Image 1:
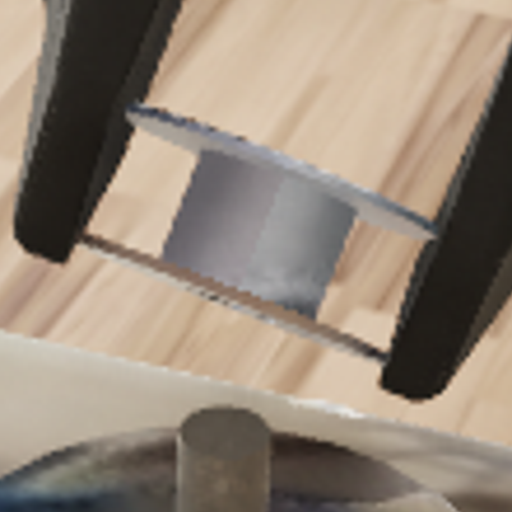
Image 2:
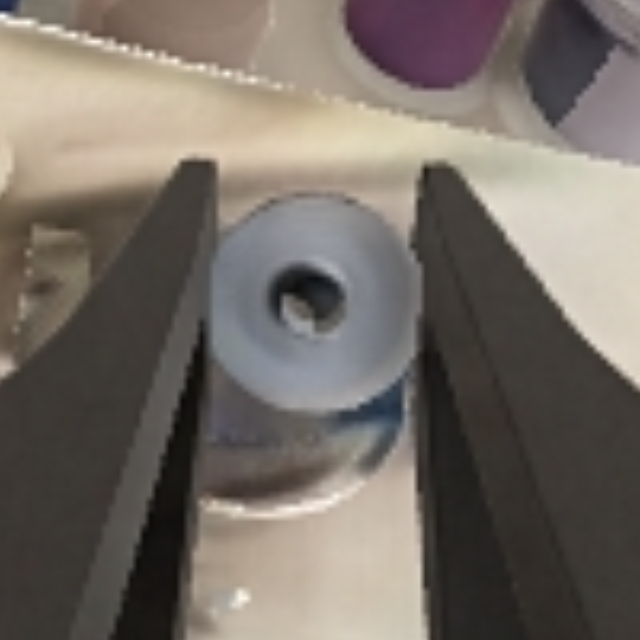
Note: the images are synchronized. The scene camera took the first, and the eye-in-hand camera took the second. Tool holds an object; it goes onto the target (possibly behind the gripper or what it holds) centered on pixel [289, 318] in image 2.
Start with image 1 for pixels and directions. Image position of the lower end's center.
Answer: (231,305)
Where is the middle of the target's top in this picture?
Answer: (225,432)
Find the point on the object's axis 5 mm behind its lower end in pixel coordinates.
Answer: (261,226)
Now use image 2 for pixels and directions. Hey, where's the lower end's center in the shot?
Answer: (313,292)
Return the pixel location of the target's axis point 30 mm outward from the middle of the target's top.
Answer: (383,177)
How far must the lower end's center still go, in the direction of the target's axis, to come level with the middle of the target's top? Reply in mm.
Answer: 8.6 mm
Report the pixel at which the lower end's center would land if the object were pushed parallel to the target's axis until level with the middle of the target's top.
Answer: (290,325)
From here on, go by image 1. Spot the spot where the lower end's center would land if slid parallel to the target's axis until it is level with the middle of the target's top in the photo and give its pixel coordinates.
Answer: (225,424)
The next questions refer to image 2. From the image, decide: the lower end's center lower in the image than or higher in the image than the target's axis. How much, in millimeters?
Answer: 0.8 mm lower
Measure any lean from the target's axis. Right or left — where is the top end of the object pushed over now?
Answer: It is pushed over to the left.
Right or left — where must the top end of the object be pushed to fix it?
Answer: It must be pushed to the right.
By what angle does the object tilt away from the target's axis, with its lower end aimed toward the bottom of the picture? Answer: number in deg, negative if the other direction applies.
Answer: -35
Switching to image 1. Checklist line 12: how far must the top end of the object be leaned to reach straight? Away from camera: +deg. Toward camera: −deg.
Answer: -34°
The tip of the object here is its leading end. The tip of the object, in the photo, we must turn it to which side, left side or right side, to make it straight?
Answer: right
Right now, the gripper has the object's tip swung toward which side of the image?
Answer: Left
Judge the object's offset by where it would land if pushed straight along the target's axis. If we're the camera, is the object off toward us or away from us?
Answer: away from us
